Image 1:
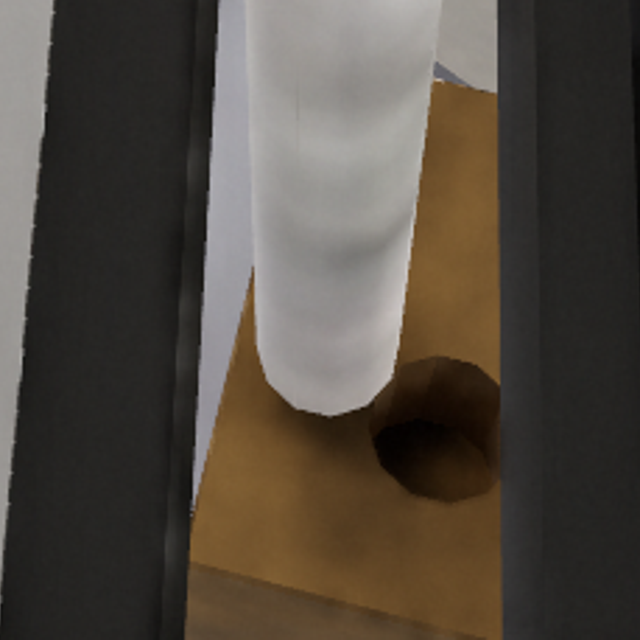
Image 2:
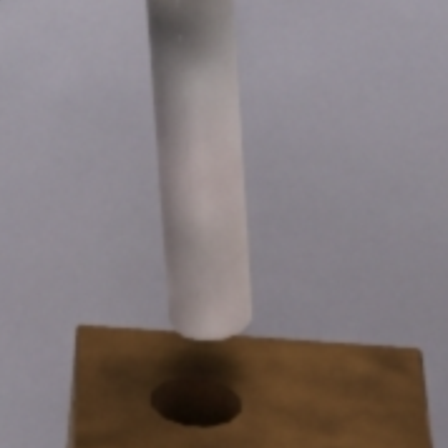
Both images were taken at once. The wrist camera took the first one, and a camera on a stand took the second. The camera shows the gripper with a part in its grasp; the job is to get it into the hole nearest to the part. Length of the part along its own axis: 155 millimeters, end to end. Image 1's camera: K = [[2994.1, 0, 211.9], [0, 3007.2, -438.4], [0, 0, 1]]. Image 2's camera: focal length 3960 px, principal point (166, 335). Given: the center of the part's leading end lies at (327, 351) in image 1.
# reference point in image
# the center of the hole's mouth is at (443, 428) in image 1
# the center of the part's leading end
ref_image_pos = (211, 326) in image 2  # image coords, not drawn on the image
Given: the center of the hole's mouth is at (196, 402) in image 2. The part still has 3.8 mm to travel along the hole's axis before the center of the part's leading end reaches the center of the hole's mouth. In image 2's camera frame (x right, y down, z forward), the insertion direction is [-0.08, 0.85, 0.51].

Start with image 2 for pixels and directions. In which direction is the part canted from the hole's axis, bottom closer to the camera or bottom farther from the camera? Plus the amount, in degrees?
closer, 2°
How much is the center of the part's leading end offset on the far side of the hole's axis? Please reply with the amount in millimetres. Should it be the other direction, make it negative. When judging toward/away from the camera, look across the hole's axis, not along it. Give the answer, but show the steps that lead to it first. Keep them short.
Image 2: bottom at (211, 326), hole at (196, 402)
Image 1: bottom at (327, 351), hole at (443, 428)
Let g be the gap along the axis, d the offset away from image 2's camera, and s the offset to the right in image 2
s ≈ 0.7 mm
In image 2 it looks 7.2 mm out along the axis: 0.85 g + 0.53 d = 7.2
In image 1 it looks -7.5 mm across the axis (right is positive): -1.0 d - 0.06 s = -7.5
Solving: g = 3.8 mm, d = 7.5 mm
=> 7.5
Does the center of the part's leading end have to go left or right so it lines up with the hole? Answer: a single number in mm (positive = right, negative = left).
-0.7
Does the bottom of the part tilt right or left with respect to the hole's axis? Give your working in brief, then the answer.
Bottom at (211, 326)
30 mm back along its center line: (192, 34)
If it were straight, that would be at (241, 42)
The difference has a component of 49.9 px left
At about 11.14 px/mm, that's 49.9 / 11.14 = 4.5 mm
Its back end leans asin(4.5 / 30) = 9° that way, so its bottom points right
=> right
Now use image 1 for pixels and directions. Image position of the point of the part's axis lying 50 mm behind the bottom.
(341, 46)
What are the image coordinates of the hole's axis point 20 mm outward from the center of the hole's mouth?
(491, 287)
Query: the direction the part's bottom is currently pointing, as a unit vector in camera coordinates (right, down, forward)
[0.02, 0.48, 0.87]
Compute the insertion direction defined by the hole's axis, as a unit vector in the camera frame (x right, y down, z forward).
[-0.06, 0.59, 0.80]
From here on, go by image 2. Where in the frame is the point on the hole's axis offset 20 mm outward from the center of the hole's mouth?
(215, 215)
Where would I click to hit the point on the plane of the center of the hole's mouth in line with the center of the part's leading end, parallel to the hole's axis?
(207, 361)
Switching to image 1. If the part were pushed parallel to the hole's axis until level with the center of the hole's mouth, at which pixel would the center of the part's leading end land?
(321, 376)
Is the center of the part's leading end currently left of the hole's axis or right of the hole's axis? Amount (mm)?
left, 7.5 mm
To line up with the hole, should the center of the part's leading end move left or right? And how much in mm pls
right, 7.5 mm
